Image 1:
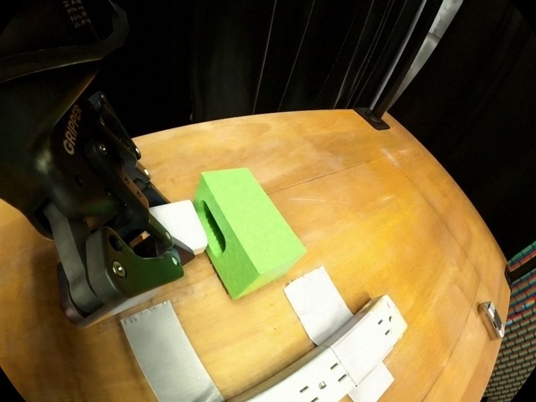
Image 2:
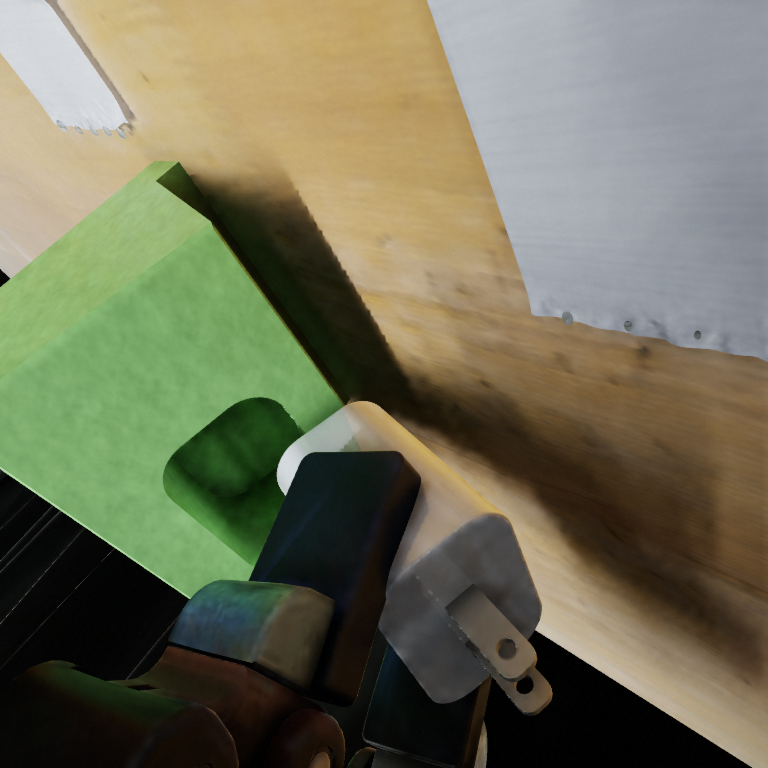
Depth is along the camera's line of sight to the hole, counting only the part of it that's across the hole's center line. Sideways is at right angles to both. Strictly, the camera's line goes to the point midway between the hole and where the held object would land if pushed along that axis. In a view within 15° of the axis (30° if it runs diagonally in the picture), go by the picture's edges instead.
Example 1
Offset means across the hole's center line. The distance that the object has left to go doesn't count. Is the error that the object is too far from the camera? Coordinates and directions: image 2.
Yes
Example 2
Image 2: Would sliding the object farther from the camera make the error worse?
Yes
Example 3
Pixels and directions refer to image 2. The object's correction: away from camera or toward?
Toward the camera.
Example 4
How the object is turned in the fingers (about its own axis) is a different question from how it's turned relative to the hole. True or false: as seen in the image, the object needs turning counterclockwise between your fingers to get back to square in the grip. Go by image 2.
True
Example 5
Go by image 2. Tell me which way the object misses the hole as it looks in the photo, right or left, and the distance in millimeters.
Right, 15.6 millimeters
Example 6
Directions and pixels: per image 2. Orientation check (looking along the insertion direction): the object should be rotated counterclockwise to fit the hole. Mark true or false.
True
